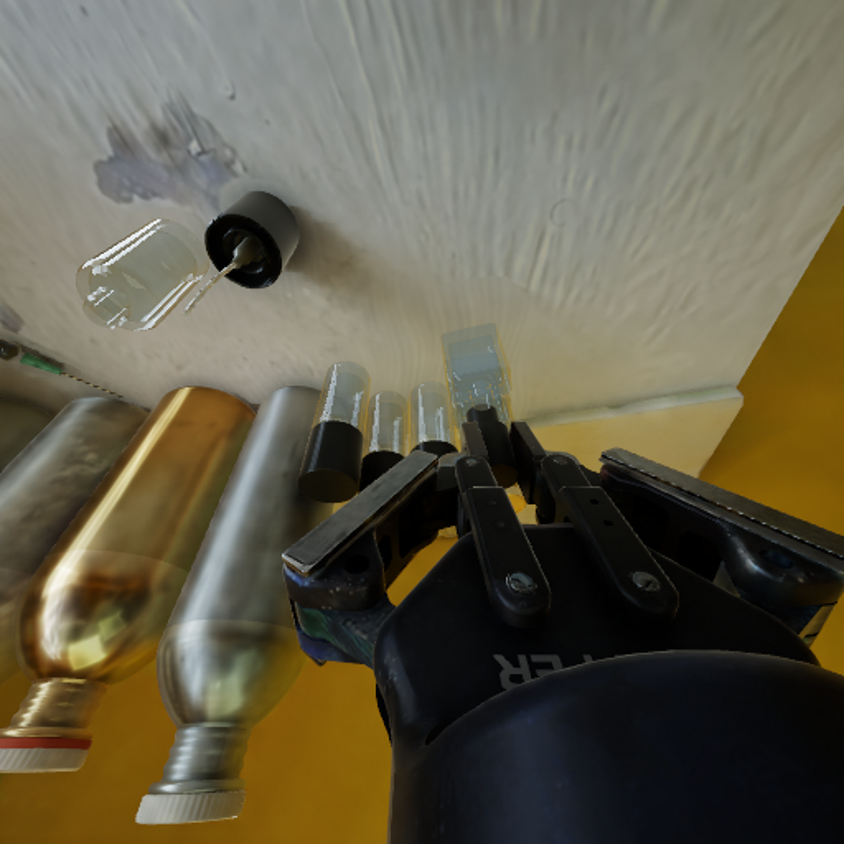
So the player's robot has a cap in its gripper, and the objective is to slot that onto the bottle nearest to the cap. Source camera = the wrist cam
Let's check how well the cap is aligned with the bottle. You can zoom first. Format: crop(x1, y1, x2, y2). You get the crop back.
crop(410, 340, 580, 510)
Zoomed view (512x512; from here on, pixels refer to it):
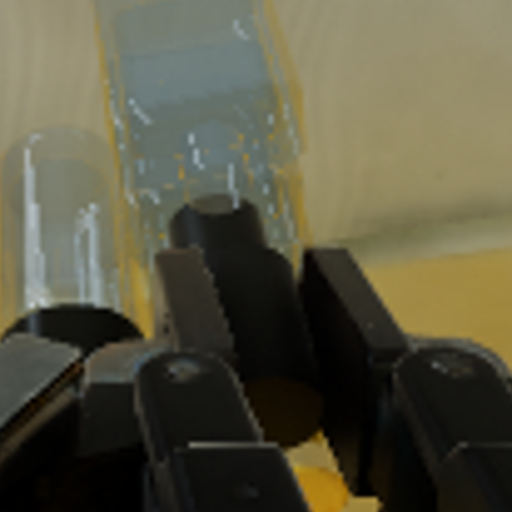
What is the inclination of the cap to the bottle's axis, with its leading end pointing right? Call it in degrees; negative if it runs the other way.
+0.7
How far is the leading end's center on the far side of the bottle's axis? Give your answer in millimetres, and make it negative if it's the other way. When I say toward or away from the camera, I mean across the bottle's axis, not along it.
+1.7
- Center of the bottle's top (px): [218, 189]
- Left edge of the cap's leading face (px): [180, 297]
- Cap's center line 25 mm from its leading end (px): [261, 406]
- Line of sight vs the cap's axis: 46.8°
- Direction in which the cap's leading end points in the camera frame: [-0.01, -0.69, 0.72]
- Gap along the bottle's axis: 21.8 mm
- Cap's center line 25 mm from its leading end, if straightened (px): [264, 409]
